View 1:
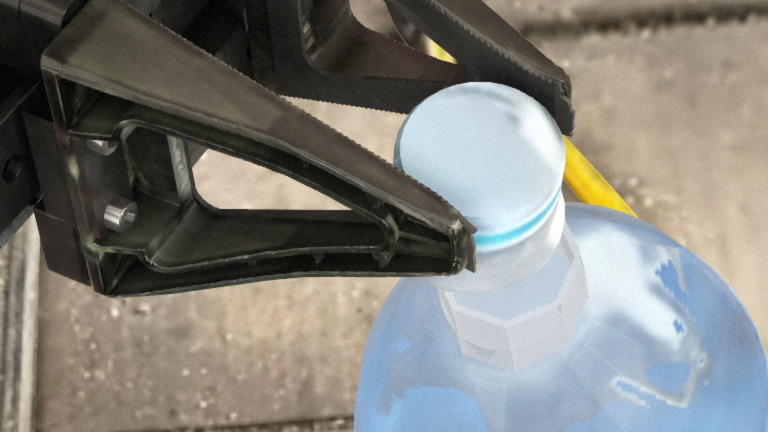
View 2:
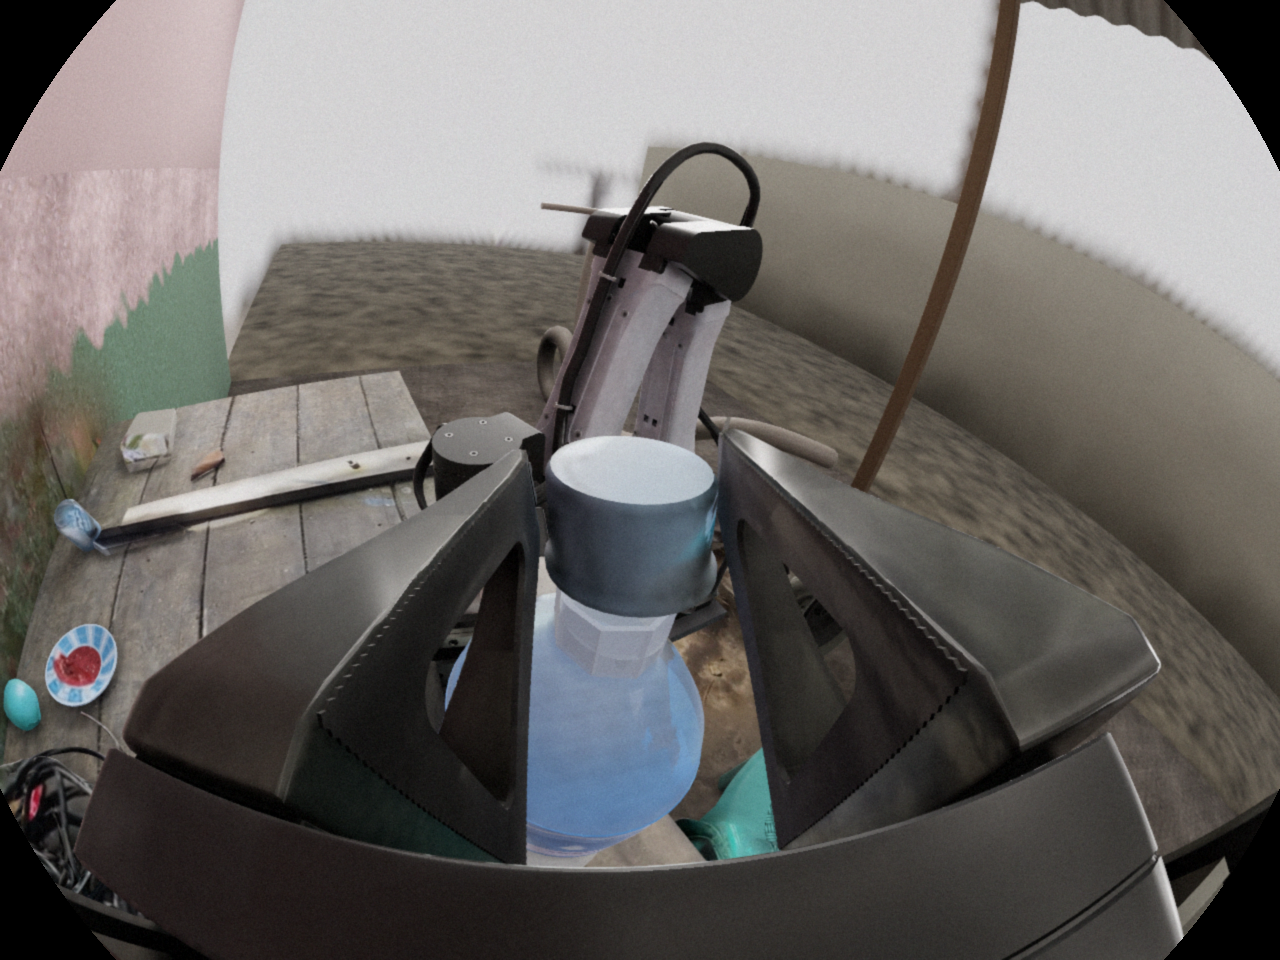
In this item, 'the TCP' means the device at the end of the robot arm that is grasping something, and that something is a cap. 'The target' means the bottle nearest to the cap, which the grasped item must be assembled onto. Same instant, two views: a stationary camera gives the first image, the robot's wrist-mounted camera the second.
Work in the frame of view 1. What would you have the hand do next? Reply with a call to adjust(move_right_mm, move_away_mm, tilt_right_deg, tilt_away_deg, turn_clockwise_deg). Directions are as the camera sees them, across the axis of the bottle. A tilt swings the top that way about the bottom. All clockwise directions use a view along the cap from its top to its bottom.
adjust(4.5, -4.1, -9, 0, 0)
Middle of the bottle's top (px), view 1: (505, 260)
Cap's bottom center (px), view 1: (472, 214)
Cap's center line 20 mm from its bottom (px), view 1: (480, 159)
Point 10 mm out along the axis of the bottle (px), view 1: (501, 236)
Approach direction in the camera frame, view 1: [0.12, 0.46, 0.88]
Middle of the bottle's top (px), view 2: (620, 584)
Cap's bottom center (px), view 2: (630, 561)
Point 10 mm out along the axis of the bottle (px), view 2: (628, 551)
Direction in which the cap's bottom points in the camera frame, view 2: [-0.08, 0.89, 0.44]
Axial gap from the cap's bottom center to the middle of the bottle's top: 12.7 mm
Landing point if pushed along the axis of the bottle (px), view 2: (619, 604)
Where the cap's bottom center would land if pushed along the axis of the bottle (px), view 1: (478, 245)

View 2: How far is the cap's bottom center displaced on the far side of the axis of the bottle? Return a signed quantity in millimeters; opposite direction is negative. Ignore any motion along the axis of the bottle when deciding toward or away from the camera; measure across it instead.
-6.0

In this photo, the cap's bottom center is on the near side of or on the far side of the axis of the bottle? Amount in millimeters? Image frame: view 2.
Near side, 6.0 mm

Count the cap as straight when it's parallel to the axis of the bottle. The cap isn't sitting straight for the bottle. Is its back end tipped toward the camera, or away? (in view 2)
Away

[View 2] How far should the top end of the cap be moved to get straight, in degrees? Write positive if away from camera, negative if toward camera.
-6°
